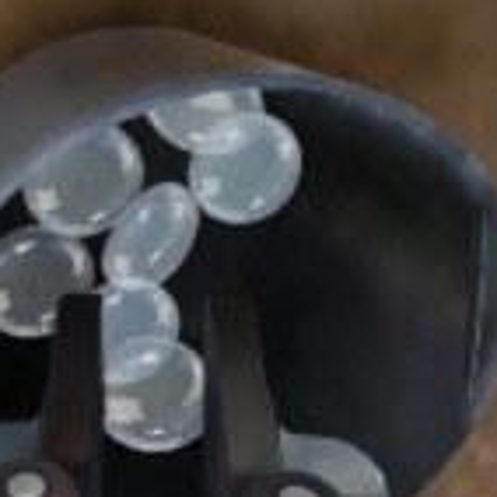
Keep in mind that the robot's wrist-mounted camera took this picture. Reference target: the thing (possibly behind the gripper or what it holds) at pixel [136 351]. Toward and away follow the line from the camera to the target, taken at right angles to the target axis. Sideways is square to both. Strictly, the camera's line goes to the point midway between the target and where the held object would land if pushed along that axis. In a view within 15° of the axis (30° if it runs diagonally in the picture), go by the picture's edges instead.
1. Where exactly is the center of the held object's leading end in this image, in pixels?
(152, 379)
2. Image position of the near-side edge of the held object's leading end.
(129, 333)
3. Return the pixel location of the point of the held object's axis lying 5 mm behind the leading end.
(152, 400)
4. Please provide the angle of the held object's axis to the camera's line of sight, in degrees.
38 degrees
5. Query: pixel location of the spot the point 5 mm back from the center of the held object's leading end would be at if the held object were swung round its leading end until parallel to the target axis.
(164, 400)
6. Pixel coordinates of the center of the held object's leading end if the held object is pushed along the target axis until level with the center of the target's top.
(136, 351)
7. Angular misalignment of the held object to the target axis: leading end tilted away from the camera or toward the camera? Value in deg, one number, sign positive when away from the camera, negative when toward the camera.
11
